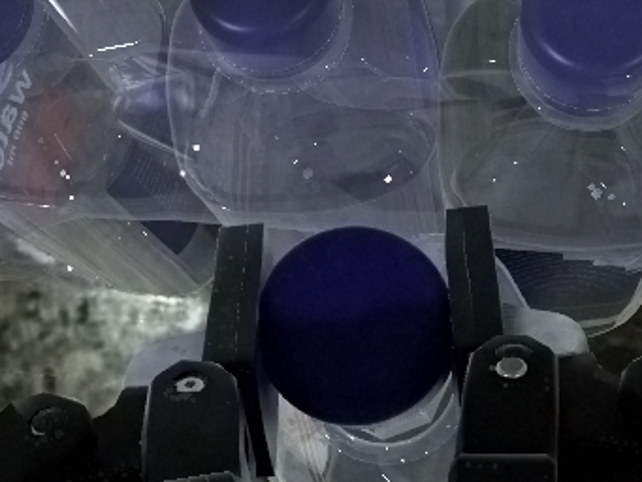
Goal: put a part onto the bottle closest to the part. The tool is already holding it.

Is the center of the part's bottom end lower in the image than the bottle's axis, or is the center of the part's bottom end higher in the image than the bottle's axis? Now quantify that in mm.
Higher, 2.2 mm
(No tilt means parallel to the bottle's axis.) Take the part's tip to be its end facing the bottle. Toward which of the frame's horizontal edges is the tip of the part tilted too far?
Toward the top edge
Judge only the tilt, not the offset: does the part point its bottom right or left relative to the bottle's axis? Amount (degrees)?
0°
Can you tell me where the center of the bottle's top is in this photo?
(377, 361)
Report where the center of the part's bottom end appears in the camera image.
(365, 336)
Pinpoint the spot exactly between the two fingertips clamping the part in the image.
(359, 268)
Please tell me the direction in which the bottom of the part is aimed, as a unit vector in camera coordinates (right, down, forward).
[0.03, 0.15, 0.99]
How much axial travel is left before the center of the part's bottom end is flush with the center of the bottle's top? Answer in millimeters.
Hard to tell from nearly end-on: about 3 to 24 mm. A look from the side would help.
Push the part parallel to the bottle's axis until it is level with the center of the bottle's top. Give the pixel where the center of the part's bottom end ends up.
(372, 348)
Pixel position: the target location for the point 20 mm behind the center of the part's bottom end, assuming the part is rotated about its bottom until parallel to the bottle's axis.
(351, 315)
